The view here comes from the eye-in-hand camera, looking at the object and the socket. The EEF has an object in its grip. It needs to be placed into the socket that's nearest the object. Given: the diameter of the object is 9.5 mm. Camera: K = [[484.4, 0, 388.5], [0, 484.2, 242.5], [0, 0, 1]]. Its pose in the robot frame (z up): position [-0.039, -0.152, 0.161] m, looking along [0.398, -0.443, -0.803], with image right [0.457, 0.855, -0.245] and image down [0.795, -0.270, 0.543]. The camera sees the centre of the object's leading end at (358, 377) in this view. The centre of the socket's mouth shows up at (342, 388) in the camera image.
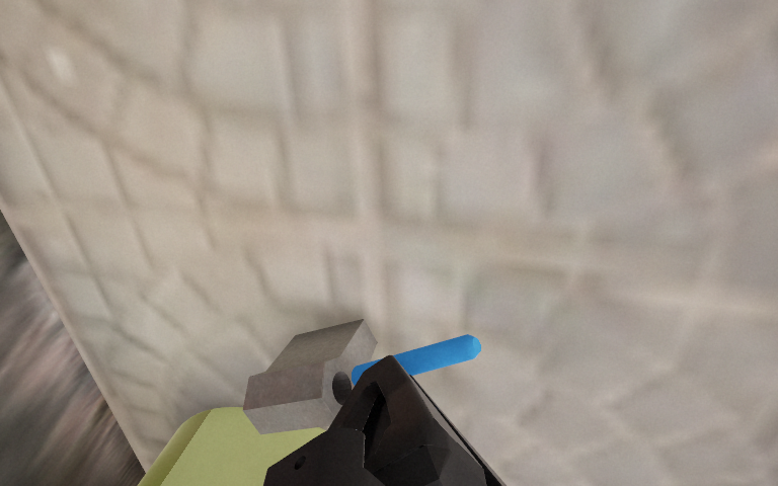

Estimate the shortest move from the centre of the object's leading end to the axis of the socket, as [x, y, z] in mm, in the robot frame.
[2.2, 0.0, 1.9]

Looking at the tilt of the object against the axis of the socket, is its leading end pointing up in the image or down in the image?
Down

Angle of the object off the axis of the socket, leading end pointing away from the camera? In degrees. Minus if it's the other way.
9

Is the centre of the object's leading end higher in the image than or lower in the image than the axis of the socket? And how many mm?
Higher, 3 mm

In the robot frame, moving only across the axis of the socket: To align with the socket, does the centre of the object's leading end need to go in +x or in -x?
+x

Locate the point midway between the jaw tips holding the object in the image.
(384, 370)

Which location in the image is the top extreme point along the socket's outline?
(340, 371)

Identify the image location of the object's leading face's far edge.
(366, 376)

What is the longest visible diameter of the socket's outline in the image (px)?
34 px

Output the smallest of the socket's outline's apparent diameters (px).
19 px

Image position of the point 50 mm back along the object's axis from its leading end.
(461, 349)

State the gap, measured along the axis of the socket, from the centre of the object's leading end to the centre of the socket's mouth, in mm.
9 mm

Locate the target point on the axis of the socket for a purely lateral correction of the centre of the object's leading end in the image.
(359, 385)

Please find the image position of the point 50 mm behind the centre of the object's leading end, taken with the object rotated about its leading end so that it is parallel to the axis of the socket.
(473, 357)

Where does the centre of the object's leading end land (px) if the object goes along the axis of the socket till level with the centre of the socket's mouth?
(341, 380)

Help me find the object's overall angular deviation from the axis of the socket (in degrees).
10 degrees
